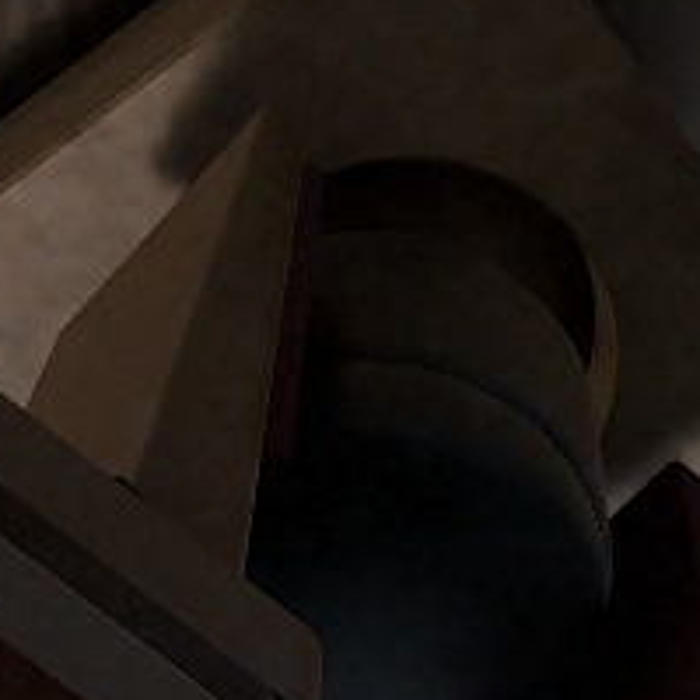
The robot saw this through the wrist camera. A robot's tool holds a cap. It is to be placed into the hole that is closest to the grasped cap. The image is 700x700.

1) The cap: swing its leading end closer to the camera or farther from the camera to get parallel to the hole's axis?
farther
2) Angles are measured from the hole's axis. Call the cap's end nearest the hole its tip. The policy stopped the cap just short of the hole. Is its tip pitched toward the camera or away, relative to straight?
Its tip is pitched toward the camera.
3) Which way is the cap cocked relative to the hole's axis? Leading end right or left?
right
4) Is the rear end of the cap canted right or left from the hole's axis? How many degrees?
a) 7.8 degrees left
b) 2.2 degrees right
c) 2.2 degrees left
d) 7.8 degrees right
a
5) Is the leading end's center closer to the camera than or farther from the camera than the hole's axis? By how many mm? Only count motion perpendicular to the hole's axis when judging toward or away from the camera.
1.2 mm closer
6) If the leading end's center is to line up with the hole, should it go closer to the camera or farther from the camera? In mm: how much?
1.2 mm farther
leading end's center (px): [370, 439]
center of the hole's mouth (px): [406, 363]
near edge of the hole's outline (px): [350, 164]
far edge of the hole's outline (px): [459, 555]
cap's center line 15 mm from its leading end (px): [364, 544]
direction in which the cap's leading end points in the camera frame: [0.09, -0.42, 0.90]
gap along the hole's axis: 19.3 mm
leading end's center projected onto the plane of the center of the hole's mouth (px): [352, 363]
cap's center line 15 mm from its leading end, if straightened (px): [387, 509]
